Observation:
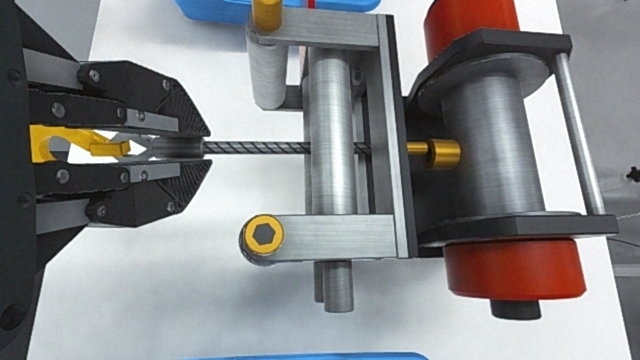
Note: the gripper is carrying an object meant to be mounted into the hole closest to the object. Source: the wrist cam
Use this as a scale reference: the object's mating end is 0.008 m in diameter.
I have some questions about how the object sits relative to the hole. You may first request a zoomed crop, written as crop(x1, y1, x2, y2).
crop(380, 90, 480, 190)
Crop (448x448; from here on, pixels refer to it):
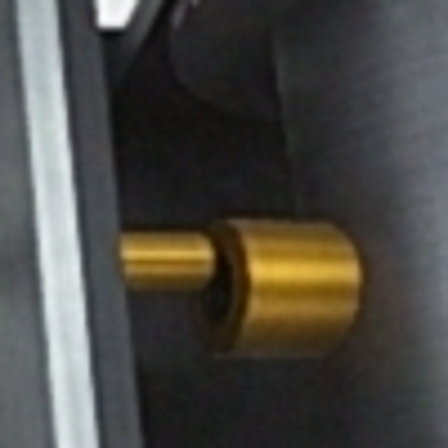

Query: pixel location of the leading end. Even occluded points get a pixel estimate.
(203, 261)

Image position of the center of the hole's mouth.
(217, 288)

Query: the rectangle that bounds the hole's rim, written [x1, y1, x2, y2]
[203, 256, 232, 320]

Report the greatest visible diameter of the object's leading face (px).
55 px

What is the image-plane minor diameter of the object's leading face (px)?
25 px

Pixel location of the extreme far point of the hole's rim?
(203, 288)

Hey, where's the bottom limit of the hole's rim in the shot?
(215, 320)

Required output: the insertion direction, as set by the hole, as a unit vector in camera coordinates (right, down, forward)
[0.99, 0.01, 0.13]

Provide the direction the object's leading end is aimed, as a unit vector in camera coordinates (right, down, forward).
[0.99, -0.01, 0.15]

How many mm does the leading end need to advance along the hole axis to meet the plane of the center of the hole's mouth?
2.3 mm

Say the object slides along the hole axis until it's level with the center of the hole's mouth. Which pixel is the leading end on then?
(218, 261)

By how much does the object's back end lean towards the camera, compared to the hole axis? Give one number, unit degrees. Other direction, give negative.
1
